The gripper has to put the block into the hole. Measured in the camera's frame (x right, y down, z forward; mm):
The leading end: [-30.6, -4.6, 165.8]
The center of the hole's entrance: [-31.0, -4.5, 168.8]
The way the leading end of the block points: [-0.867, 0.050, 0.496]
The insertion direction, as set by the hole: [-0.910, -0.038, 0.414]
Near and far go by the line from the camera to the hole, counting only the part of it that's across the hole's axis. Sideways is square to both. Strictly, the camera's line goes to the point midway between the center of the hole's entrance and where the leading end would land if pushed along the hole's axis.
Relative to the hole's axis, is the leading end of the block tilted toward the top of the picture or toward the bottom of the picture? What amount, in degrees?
5° down

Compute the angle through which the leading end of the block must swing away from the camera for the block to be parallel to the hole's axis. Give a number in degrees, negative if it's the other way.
-5

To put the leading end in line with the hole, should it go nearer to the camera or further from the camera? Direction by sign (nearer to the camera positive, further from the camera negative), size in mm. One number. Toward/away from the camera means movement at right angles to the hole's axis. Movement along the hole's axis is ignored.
-2.5
